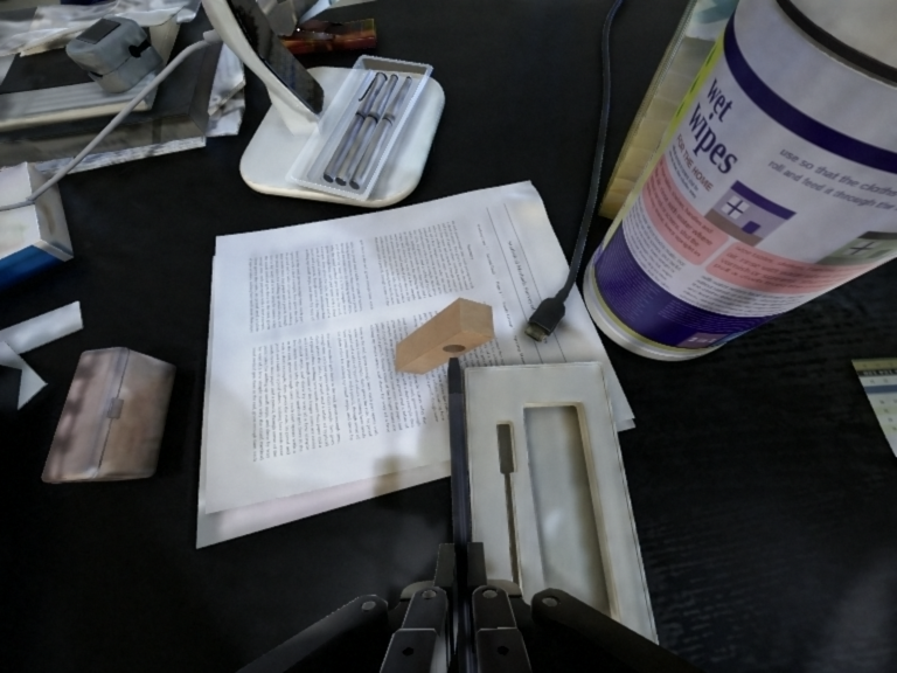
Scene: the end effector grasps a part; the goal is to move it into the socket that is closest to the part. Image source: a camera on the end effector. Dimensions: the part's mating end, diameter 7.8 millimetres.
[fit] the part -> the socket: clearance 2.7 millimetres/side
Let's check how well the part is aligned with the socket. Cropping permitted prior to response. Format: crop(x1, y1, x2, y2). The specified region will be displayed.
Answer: crop(390, 310, 510, 430)
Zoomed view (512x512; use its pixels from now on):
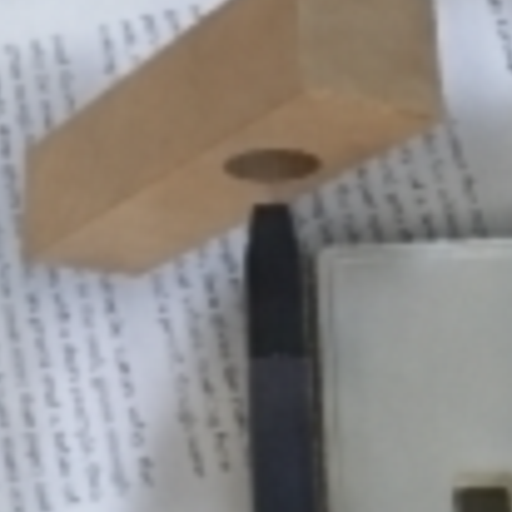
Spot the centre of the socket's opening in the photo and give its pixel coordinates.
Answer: (272, 166)
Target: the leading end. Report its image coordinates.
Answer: (270, 200)
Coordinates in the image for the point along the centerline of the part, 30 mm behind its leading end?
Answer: (281, 430)
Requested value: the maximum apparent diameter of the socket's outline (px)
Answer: 99 px
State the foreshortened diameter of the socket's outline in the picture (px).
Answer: 33 px
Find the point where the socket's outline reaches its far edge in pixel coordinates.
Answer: (272, 182)
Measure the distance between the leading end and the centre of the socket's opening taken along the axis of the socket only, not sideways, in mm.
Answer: 5.5 mm
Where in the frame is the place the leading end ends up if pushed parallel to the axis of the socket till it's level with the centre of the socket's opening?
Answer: (268, 161)
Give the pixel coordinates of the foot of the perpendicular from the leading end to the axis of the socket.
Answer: (273, 205)
